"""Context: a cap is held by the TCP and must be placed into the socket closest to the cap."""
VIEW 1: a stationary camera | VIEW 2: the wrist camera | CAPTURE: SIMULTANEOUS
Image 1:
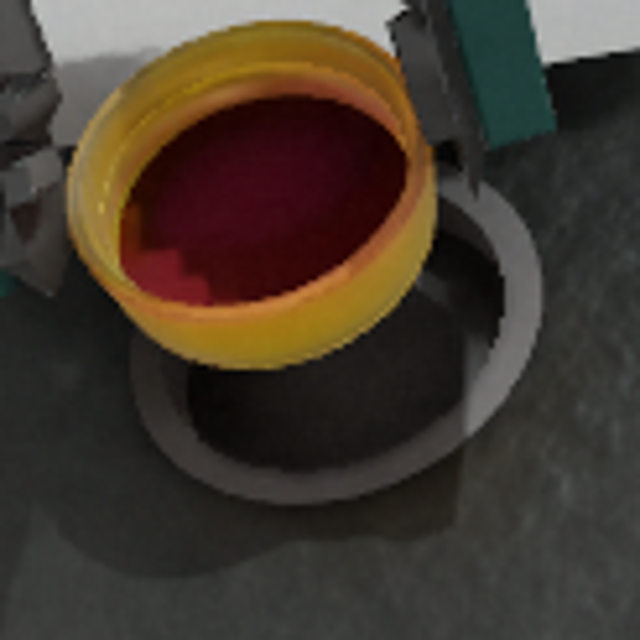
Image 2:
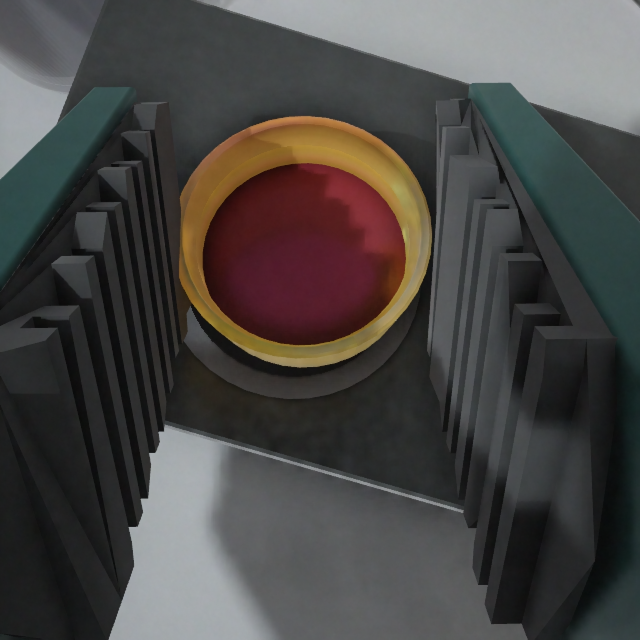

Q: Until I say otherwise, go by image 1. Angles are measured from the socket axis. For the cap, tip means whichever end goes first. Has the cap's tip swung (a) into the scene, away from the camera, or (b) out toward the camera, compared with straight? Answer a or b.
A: a
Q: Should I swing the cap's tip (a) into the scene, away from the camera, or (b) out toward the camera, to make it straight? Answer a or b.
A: b
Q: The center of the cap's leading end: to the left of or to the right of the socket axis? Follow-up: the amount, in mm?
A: 0 mm
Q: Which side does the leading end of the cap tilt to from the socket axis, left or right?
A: Left
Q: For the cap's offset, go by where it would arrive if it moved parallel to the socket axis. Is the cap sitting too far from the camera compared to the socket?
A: Yes
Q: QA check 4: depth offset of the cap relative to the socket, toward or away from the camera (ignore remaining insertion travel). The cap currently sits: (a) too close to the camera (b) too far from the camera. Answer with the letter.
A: b
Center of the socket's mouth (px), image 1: (323, 319)
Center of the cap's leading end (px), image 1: (269, 236)
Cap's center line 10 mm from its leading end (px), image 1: (239, 163)
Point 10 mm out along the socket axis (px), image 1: (282, 252)
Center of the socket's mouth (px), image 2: (293, 269)
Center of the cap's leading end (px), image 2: (304, 264)
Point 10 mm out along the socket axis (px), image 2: (298, 246)
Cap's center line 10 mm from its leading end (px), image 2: (301, 231)
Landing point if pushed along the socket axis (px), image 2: (299, 285)
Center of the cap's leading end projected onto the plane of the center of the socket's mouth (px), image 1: (309, 302)
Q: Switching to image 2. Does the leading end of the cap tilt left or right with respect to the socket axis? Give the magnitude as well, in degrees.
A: 7° right
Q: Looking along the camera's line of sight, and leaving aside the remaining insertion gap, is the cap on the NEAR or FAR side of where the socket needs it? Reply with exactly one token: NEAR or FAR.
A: NEAR
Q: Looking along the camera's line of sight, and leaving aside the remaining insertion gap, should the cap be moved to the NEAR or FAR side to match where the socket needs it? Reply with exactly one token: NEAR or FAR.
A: FAR
